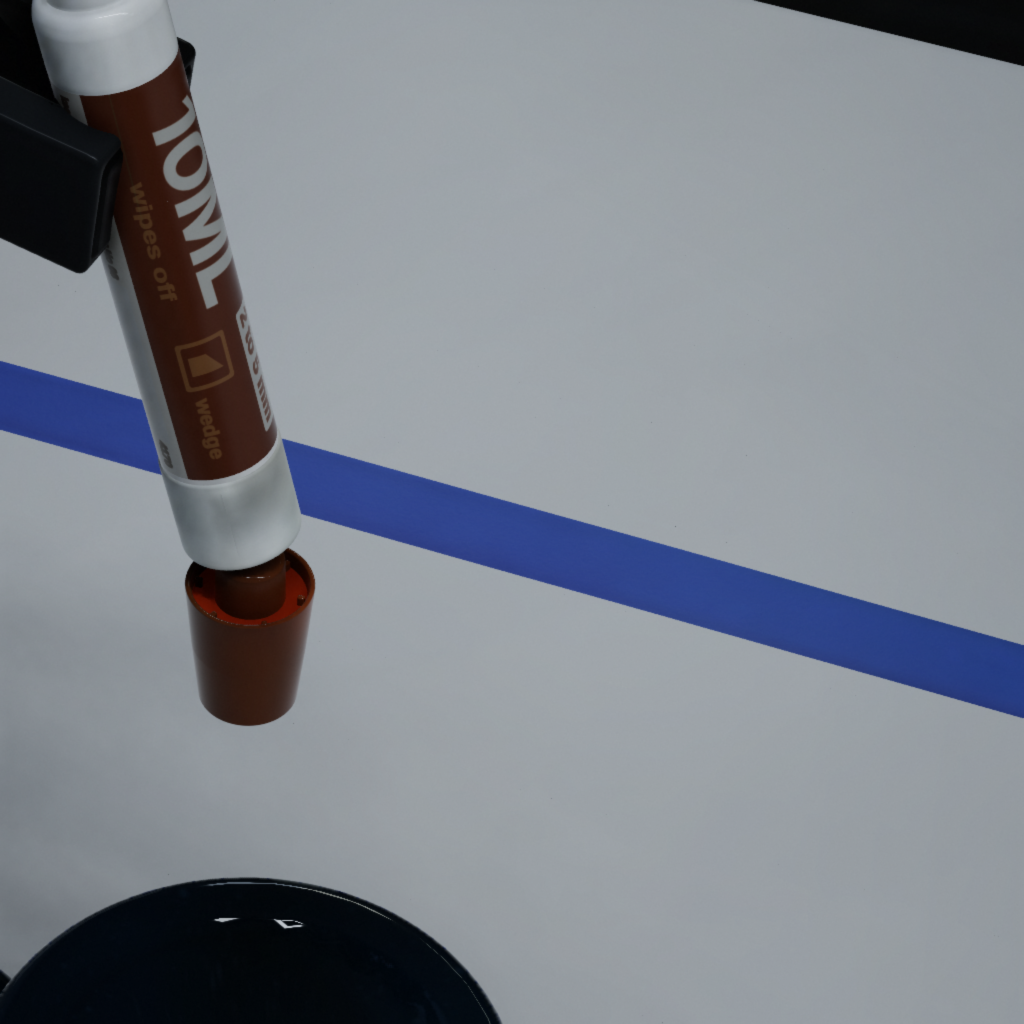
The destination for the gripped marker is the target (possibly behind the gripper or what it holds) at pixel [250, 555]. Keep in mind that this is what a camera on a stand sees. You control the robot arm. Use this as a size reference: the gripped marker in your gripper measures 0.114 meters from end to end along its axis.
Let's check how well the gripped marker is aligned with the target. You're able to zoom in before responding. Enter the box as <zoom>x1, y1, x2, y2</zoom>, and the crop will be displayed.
<zoom>90, 340, 430, 680</zoom>
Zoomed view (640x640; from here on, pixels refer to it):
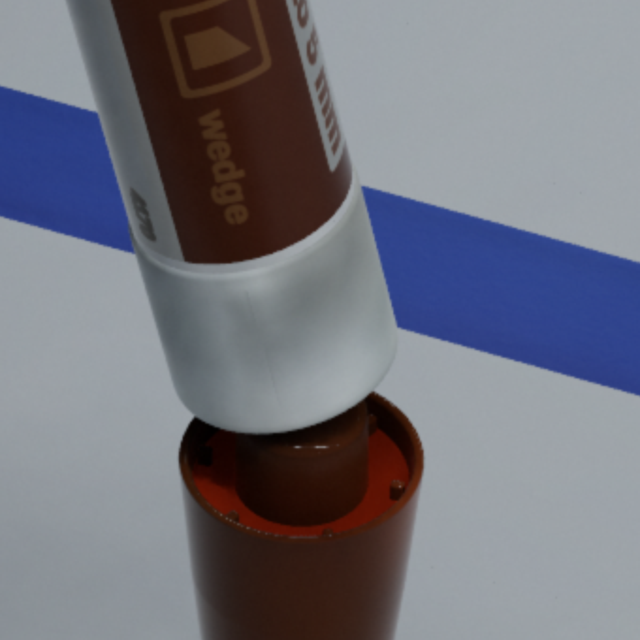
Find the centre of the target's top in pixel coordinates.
(302, 405)
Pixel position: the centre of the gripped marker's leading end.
(286, 359)
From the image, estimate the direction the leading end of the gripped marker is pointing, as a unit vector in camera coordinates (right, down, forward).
[0.16, 0.76, 0.63]
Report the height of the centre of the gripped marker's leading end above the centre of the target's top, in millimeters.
2.1 mm
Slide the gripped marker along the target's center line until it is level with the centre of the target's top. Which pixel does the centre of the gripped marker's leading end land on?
(285, 378)
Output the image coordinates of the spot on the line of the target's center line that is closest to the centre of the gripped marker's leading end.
(303, 386)
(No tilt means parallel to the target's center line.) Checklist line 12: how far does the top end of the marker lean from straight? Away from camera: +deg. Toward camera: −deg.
3°
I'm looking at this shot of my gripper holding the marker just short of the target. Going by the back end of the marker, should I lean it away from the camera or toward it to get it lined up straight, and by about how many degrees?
Toward the camera, 3°
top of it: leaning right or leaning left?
left
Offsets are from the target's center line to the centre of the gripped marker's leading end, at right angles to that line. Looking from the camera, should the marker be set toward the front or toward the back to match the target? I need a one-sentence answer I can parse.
It should be set toward the front.
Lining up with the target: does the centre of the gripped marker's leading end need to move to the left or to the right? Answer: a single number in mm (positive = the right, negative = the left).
1.4
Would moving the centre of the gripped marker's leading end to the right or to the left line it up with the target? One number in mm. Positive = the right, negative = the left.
1.4
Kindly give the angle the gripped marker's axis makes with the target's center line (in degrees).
13°
